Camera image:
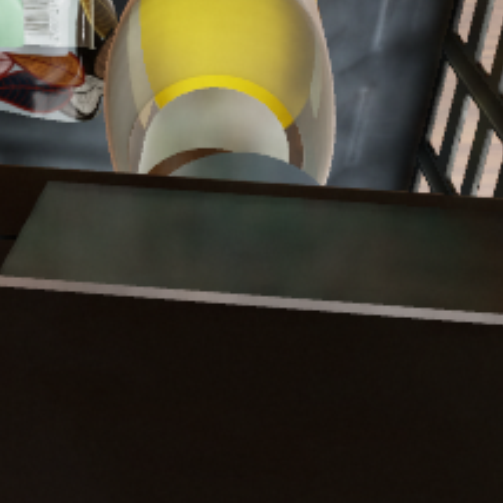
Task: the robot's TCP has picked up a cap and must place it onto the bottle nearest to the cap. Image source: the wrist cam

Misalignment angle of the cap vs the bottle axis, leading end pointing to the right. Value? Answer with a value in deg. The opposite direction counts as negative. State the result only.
-1

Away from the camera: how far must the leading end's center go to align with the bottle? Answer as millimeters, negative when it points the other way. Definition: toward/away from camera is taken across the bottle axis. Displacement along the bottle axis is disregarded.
+2.5

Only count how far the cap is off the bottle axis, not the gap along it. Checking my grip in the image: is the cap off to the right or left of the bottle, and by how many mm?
Right, 5.1 mm

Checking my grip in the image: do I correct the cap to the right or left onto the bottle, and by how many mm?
Left, 5.1 mm
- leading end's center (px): (239, 246)
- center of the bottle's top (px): (208, 222)
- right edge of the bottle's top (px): (289, 228)
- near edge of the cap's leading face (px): (247, 152)
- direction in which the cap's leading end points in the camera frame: [0.06, -0.40, 0.91]
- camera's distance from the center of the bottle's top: 16.3 cm
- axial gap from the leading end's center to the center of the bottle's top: 10.9 mm
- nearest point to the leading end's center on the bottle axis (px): (205, 257)
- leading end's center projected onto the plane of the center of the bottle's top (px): (241, 211)
